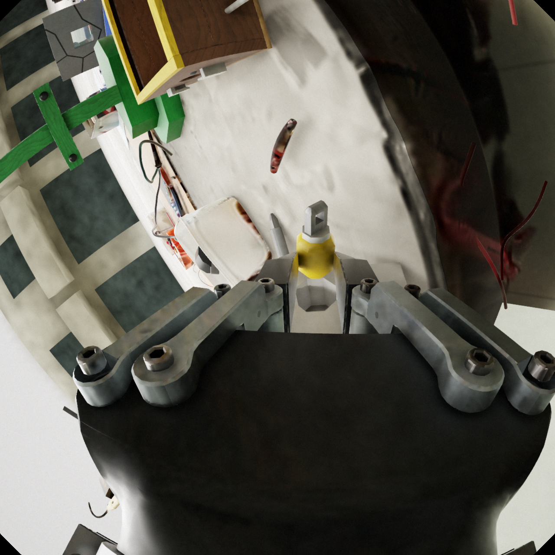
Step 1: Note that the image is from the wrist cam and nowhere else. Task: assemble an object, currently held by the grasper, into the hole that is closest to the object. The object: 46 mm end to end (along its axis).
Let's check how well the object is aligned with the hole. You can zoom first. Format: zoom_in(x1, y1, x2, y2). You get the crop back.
zoom_in(240, 180, 400, 340)
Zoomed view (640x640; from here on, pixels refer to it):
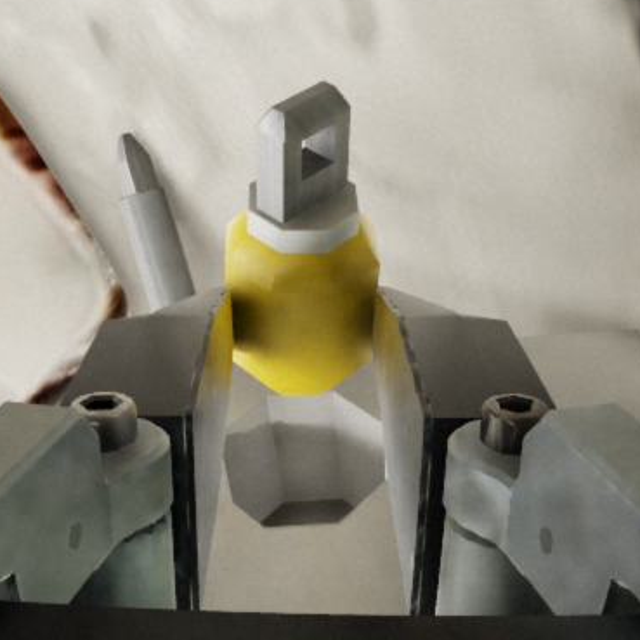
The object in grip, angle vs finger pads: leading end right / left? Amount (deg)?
Left, 1 degree
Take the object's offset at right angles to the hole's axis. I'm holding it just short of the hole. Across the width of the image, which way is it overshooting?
To the right.
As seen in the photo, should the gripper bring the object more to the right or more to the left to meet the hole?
It should bring it more to the left.
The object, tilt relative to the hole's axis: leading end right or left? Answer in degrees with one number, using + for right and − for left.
-7
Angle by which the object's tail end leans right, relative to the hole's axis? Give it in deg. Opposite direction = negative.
7
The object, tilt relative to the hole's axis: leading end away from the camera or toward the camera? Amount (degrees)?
0 degrees
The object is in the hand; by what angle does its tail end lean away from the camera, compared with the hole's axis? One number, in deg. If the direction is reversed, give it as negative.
0
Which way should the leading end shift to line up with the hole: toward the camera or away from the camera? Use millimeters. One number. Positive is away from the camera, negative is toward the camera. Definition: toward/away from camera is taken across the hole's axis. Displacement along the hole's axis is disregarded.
-8.0
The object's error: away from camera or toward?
Away from the camera.
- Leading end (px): [298, 372]
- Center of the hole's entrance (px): [300, 456]
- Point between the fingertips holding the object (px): [302, 308]
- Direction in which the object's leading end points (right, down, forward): [0.08, 0.69, 0.72]
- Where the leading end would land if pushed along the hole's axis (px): [304, 414]
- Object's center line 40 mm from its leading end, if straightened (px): [266, 144]
